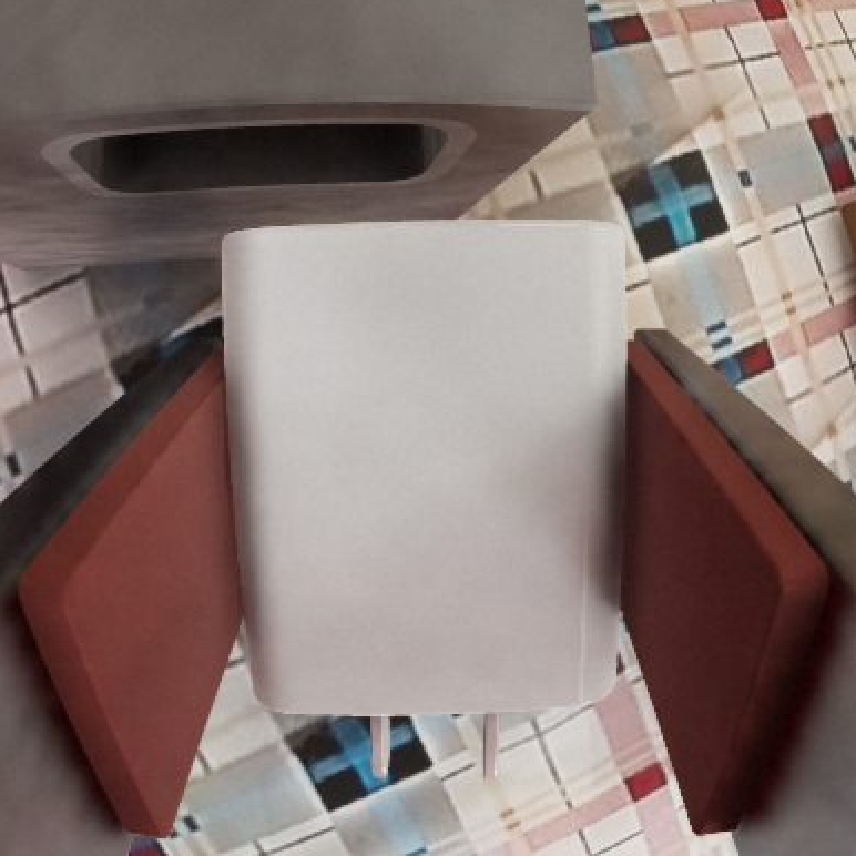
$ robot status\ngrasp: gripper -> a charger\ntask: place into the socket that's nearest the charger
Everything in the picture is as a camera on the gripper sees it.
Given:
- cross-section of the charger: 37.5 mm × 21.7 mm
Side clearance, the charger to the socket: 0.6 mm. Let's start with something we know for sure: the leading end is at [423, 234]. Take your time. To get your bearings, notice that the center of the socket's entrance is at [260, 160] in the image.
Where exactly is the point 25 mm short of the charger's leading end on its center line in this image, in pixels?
[429, 483]
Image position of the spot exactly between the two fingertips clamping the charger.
[429, 446]
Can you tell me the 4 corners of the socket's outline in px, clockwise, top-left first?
[55, 142], [460, 124], [417, 182], [111, 196]
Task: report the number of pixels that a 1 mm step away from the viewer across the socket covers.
2.7
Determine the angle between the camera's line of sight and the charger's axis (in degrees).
83
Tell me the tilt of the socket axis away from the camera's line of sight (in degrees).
74
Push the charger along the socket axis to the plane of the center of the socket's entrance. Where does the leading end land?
[418, 139]
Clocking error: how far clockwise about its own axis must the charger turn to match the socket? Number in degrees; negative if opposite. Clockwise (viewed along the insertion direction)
11
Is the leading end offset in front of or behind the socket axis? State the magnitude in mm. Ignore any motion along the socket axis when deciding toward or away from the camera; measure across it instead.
5.3 mm in front
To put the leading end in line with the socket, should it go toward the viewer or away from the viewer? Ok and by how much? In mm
5.3 mm away
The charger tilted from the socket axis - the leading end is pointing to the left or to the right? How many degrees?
1 degree right
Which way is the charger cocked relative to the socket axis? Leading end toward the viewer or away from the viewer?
Toward
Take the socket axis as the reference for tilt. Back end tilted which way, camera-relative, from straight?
Away from the camera.
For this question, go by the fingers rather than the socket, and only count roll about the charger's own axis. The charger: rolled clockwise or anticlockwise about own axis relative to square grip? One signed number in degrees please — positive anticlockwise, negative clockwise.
-1
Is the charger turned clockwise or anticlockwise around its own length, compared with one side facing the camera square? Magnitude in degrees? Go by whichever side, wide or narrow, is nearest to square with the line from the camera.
0 degrees
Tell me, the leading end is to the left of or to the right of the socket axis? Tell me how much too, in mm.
16.6 mm right
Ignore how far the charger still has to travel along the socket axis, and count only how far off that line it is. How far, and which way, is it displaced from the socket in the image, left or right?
16.6 mm right
